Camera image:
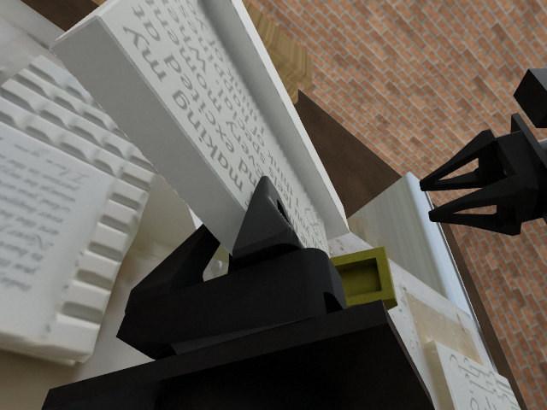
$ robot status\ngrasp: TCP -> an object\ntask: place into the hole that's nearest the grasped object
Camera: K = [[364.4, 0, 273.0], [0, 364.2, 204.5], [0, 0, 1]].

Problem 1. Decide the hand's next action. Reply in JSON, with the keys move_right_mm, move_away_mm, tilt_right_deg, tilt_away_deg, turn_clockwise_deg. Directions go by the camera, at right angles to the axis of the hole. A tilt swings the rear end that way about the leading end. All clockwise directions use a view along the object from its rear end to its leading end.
{"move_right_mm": 2.9, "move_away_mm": 1.7, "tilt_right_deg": 0, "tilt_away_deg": -5, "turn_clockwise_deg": 6}

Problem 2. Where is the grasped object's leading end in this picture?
[322, 227]

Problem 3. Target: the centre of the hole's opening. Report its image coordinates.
[355, 278]

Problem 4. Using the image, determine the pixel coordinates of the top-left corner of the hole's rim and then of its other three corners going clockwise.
[330, 266], [375, 257], [381, 290], [333, 299]

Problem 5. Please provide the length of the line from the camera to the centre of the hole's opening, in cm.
42.0 cm

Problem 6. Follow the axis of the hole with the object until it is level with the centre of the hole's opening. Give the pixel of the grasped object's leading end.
[353, 280]
